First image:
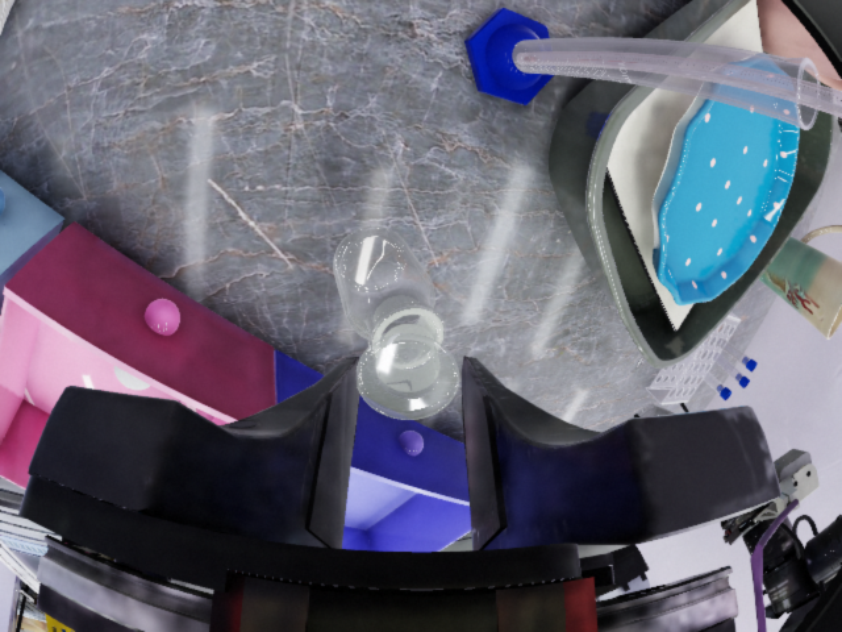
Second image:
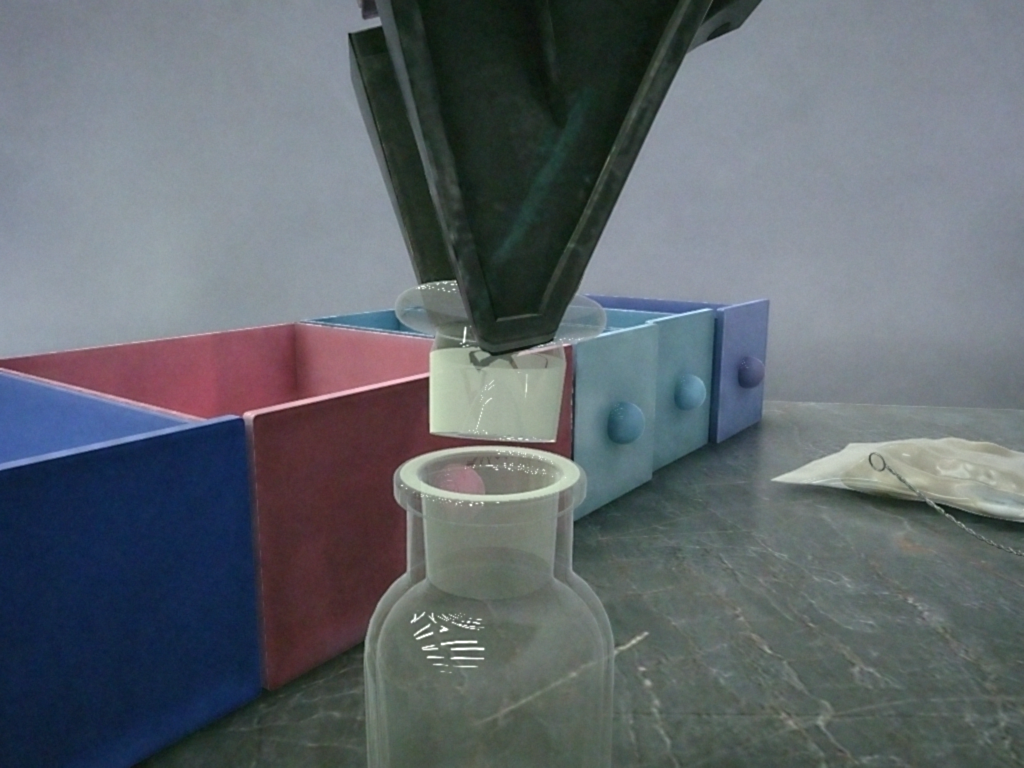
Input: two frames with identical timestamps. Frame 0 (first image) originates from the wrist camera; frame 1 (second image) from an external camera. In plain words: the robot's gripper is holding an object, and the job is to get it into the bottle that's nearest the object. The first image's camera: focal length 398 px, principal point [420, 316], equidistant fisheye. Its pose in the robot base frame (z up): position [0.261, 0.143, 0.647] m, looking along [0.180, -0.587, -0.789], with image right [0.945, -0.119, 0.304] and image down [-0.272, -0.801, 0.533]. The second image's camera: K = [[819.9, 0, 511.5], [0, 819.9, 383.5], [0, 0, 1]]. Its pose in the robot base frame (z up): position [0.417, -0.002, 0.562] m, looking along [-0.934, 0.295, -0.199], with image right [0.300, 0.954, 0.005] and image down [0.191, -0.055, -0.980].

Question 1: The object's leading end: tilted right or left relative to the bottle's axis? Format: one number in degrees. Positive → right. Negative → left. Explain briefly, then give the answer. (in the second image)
Leading end at [492, 437]
10 mm back along its center line: [496, 381]
If it were straight, that would be at [492, 382]
The difference has a component of 3.8 px right
At about 5.66 px/mm, that's 3.8 / 5.66 = 0.7 mm
Its tail end leans asin(0.7 / 10) = 4° that way, so its leading end points left
=> -4
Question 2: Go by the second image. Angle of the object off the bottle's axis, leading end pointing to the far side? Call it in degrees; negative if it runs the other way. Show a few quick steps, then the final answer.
If it were straight, the object would be seen about 75° from end-on
It's seen about 93° from end-on
Its tail end leans 93 - 75 = 18° to the far side, so its leading end points to the near side
=> -18
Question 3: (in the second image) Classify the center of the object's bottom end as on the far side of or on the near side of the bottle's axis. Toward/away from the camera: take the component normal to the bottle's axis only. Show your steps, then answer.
The second image: leading end at [492, 437], bottle at [490, 471]
The first image: leading end at [408, 347], bottle at [409, 340]
Let g be the gap along the axis, d the offset away from the second image's camera, and s the offset to the right in the second image
s ≈ 0.4 mm
In the second image it looks 6.0 mm out along the axis: 0.95 g + 0.3 d = 6.0
In the first image it looks -1.5 mm across the axis (right is positive): -0.88 d + 0.47 s = -1.5
Solving: g = 5.7 mm, d = 1.9 mm
=> Far side
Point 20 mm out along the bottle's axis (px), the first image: [423, 370]
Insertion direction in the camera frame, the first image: [-0.30, -0.53, 0.79]
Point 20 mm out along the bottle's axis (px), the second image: [490, 359]
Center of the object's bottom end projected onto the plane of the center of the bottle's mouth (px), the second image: [492, 467]
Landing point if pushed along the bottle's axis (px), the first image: [404, 339]
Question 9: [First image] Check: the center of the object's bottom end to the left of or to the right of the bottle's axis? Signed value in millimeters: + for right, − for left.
-1.6
